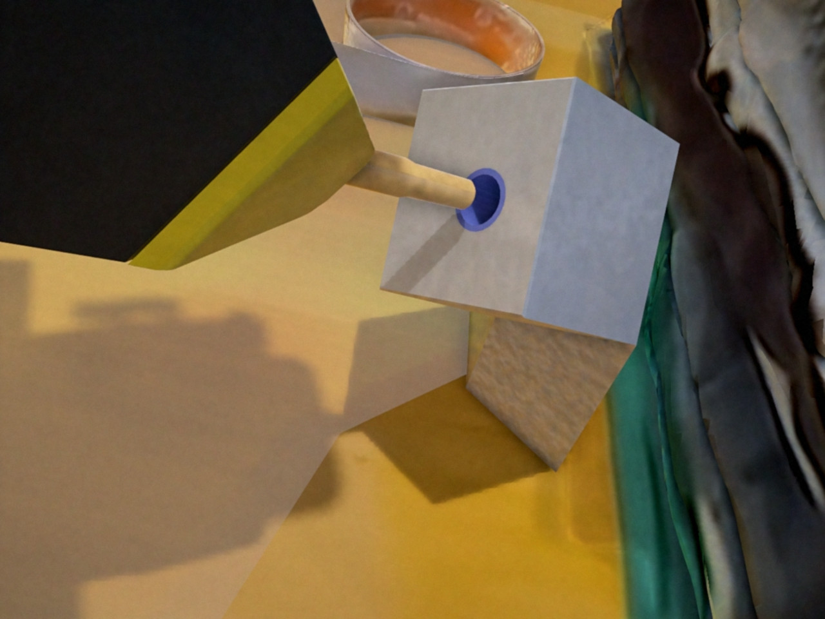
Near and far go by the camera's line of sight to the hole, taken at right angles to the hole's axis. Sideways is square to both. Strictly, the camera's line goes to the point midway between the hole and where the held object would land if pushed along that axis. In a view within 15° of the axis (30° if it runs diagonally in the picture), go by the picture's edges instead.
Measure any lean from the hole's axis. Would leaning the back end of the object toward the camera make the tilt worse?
No

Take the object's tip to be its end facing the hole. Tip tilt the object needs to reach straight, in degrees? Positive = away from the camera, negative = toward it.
+12°

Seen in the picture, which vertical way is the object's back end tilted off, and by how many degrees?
Down, 6°

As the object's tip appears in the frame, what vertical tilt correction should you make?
Tip tilted down

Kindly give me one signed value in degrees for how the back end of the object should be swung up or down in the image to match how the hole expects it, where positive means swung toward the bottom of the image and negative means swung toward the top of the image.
-6°
